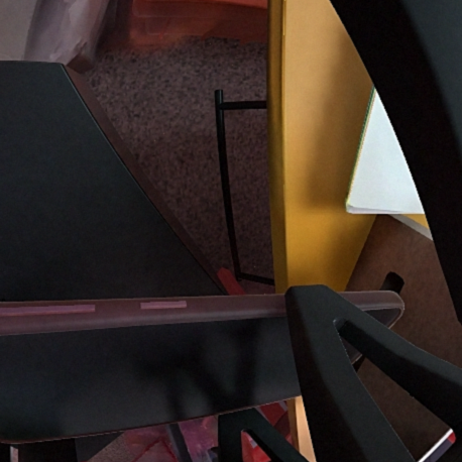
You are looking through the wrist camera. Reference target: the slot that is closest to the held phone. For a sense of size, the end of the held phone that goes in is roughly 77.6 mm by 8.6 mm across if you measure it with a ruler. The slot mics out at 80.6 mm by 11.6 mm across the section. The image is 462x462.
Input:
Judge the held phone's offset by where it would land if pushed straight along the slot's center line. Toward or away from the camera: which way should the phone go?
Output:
Away from the camera
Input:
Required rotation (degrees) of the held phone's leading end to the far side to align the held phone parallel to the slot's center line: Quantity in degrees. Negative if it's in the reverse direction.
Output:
0
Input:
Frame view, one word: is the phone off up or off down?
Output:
down
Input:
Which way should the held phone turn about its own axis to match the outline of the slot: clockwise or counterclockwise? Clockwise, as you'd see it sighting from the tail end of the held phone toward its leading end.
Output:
Counterclockwise
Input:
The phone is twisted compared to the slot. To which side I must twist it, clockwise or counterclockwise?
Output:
Counterclockwise
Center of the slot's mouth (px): (365, 338)
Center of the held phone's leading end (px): (359, 347)
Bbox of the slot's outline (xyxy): [335, 272, 401, 392]
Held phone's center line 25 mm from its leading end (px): (319, 356)
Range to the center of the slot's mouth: 16.6 cm
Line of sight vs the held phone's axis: 44 degrees
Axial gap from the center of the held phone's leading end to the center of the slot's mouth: 1.56 cm
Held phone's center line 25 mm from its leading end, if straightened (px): (319, 357)
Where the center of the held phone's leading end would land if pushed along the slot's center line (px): (380, 342)
